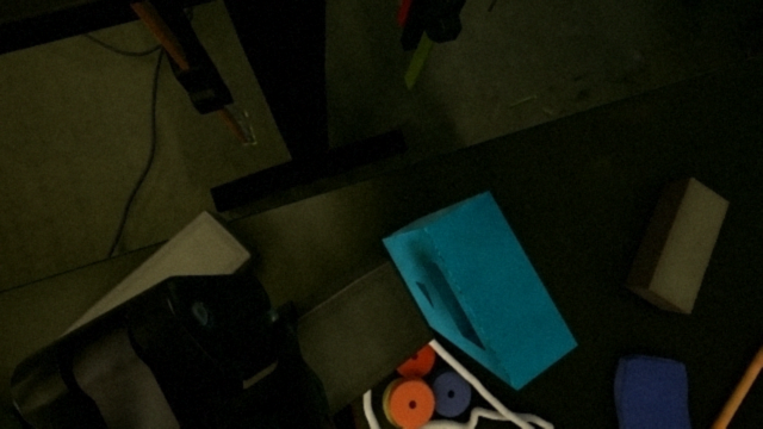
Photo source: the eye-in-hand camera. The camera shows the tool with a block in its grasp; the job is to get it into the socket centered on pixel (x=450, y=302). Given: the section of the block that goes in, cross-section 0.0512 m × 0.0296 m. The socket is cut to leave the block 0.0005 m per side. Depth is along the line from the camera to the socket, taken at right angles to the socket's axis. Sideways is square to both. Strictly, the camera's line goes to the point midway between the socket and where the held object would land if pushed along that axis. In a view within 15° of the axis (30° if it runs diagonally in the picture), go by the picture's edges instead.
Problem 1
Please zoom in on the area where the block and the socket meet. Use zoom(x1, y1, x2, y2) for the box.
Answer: zoom(270, 110, 560, 400)
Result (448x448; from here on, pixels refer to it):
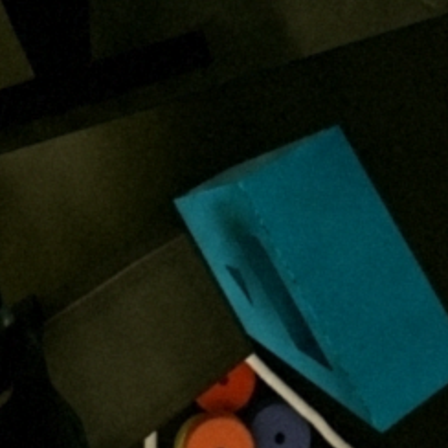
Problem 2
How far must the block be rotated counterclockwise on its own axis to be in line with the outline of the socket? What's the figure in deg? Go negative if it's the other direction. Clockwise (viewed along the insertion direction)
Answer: 9.5
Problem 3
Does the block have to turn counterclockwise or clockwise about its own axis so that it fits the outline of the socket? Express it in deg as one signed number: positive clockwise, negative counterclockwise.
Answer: -9.5
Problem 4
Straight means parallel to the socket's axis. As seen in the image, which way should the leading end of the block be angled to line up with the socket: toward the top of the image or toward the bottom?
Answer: bottom
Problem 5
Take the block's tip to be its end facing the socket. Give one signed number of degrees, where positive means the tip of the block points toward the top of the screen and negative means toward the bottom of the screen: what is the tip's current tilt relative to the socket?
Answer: 3.0
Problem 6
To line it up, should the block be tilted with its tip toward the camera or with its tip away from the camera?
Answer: Tilt it 3.7° with its tip toward the camera.
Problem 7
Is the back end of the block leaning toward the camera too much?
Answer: Yes
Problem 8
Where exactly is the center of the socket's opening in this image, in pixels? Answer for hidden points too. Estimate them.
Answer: x=279, y=297
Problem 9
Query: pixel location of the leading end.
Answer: x=208, y=281
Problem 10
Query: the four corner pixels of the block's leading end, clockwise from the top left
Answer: x=164, y=219, x=189, y=228, x=258, y=352, x=223, y=325
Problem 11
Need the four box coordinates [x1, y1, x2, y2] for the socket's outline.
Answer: [232, 234, 335, 373]
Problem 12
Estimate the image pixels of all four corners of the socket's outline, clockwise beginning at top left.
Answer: x=232, y=234, x=257, y=236, x=335, y=373, x=297, y=349
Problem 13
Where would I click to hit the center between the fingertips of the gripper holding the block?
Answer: x=52, y=383
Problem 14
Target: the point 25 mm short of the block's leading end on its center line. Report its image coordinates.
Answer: x=150, y=321
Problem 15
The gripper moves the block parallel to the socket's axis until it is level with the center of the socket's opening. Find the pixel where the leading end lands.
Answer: x=253, y=253
